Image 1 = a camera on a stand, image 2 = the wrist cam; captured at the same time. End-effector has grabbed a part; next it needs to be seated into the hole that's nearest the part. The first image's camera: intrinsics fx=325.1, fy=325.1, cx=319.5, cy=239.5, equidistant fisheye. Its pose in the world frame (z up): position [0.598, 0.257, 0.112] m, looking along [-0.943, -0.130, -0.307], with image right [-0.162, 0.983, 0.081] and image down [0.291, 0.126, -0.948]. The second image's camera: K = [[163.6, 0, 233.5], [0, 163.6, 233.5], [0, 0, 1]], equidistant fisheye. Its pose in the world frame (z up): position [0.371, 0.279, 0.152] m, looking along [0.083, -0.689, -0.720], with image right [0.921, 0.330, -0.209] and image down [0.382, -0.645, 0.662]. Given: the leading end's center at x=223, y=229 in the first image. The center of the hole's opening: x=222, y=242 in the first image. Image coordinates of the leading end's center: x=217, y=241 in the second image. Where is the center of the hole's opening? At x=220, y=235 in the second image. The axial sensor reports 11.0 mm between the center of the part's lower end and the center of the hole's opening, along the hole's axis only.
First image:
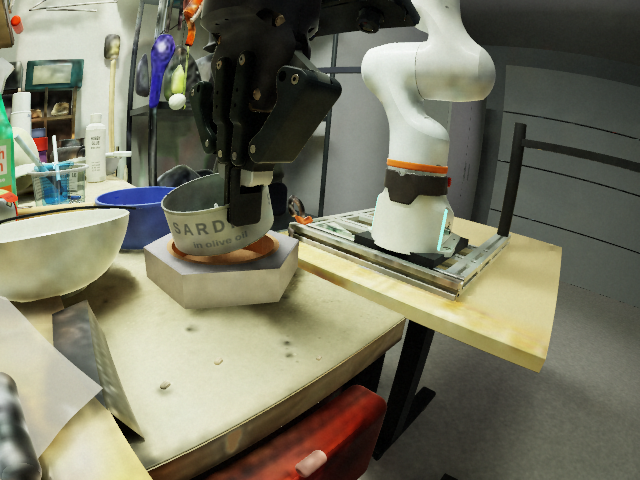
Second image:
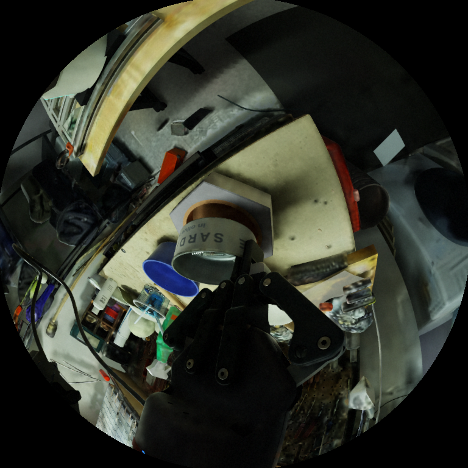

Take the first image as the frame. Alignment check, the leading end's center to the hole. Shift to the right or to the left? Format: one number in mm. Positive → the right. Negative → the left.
-0.9

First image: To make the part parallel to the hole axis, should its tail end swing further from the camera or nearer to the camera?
further

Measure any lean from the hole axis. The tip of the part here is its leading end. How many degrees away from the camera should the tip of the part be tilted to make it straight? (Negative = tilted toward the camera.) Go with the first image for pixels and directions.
-9°

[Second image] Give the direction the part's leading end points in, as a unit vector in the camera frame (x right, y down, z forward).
[0.03, -0.81, 0.58]

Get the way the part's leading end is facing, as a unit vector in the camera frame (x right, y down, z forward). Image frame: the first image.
[0.09, 0.86, 0.49]

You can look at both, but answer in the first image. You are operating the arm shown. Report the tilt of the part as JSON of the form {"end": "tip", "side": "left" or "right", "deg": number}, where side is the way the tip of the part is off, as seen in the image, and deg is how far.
{"end": "tip", "side": "right", "deg": 13}

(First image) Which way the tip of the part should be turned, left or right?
It should be turned to the left.

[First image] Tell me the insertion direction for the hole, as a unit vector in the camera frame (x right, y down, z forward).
[-0.08, 0.95, 0.31]

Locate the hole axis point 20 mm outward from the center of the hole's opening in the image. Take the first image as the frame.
x=222, y=218

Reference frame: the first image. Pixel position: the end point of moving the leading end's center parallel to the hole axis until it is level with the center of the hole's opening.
x=224, y=242

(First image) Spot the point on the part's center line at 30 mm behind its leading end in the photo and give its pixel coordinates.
x=215, y=194

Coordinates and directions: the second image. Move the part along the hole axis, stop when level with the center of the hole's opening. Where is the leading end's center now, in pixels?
x=220, y=234

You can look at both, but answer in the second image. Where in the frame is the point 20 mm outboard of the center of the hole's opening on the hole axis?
x=215, y=248
